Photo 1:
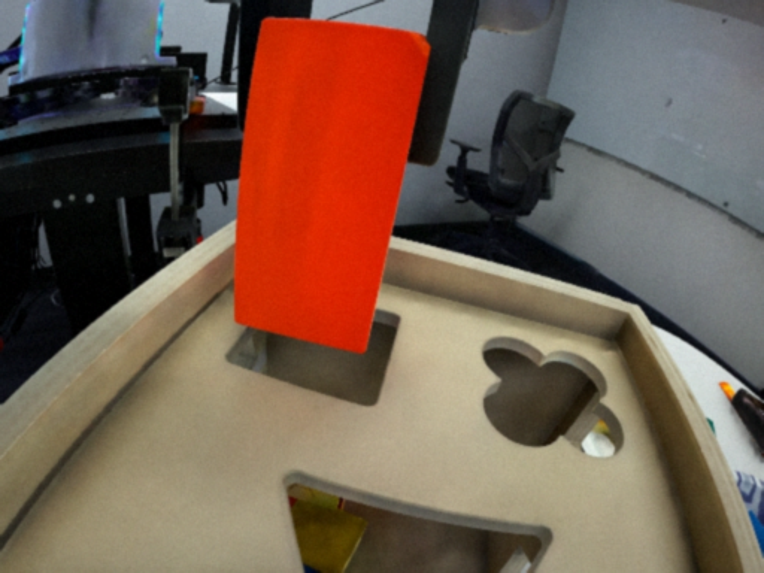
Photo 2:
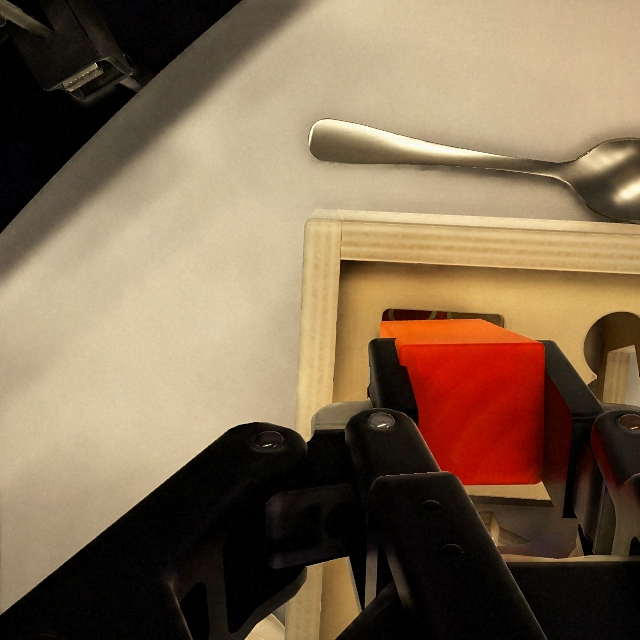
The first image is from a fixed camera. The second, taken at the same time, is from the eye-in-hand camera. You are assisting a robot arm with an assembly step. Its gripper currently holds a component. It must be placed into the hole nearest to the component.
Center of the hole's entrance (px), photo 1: (321, 336)
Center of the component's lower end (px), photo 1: (313, 308)
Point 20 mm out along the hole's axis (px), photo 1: (329, 263)
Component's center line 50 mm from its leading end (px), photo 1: (346, 86)
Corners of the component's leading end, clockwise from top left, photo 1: (277, 272), (379, 293), (364, 356), (232, 325)
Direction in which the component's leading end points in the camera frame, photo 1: [-0.18, 0.88, 0.43]
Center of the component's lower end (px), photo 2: (432, 371)
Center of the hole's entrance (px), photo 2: (439, 371)
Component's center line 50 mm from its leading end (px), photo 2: (463, 405)
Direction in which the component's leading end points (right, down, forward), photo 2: [0.01, -0.08, 1.00]
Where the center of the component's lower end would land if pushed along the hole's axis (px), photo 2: (429, 366)
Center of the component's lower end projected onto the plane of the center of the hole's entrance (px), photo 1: (311, 329)
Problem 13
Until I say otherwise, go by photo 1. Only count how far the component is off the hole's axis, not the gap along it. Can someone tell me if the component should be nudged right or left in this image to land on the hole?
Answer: It should be nudged right.
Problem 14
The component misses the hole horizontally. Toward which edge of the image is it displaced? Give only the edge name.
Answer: left
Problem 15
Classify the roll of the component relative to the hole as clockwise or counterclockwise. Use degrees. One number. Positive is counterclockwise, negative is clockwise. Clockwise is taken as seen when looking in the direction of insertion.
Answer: 5.0
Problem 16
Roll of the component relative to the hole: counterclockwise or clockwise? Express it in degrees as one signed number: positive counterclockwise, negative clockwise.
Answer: 5.0
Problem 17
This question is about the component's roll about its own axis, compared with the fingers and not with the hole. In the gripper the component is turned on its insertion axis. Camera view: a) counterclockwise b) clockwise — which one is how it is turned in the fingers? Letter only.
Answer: a
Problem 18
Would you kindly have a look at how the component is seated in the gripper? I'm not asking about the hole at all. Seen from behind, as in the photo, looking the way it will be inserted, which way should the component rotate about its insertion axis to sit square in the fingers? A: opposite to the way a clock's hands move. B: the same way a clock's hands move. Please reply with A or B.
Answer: B
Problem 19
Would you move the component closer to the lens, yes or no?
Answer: Yes
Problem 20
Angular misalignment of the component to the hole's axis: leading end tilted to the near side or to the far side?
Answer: Near side
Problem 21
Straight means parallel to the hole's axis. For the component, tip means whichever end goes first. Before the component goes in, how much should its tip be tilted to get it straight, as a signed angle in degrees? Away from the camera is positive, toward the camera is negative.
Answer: +4.8°
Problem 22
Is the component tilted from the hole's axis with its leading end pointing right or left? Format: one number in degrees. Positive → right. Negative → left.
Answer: -0.8
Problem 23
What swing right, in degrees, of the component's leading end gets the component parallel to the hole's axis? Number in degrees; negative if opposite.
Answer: 0.8
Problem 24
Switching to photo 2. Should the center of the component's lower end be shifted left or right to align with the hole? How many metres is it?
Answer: Right, 0.0029 m
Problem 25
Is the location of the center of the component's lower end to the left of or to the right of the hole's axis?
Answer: Left
